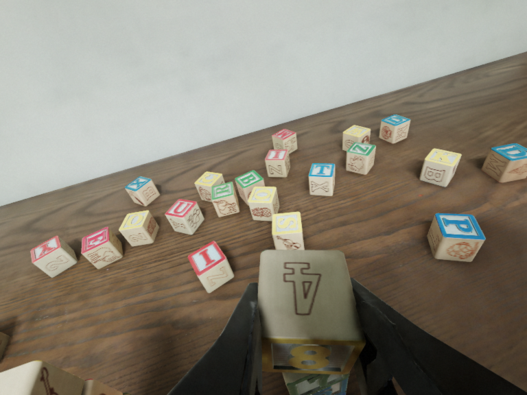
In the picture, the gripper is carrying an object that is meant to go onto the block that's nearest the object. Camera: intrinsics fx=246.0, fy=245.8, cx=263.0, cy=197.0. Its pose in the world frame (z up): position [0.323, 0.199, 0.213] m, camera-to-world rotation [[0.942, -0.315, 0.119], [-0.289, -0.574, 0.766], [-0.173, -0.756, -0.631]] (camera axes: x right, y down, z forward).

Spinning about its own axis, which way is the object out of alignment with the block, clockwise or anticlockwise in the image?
It's out clockwise.
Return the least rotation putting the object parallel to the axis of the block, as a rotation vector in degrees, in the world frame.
[-2, -7, 0]
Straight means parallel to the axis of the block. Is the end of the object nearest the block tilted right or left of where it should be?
left
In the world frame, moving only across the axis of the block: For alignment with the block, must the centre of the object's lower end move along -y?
no
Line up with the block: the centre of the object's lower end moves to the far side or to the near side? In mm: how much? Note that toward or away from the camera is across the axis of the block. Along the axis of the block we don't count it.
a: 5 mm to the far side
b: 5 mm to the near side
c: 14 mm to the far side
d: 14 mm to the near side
a
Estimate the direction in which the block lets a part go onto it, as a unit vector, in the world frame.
[0.00, 0.00, -1.00]
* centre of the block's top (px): (304,333)
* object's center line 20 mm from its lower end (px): (303,303)
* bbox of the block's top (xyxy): [265, 293, 352, 385]
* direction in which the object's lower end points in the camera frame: [0.05, 0.76, 0.64]
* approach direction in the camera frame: [0.17, 0.76, 0.63]
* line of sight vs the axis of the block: 21°
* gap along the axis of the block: 20 mm
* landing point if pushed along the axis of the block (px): (304,347)
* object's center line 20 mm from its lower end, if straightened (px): (296,303)
